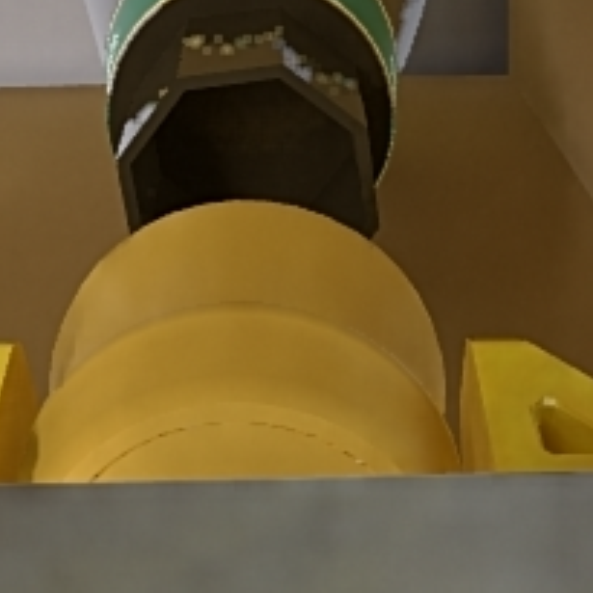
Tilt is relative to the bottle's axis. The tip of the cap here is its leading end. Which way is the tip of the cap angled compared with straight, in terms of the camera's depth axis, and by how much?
Toward the camera, 3°
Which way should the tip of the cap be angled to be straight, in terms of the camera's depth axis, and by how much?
Away from the camera, 3°
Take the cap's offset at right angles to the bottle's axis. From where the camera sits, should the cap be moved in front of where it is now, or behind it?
in front
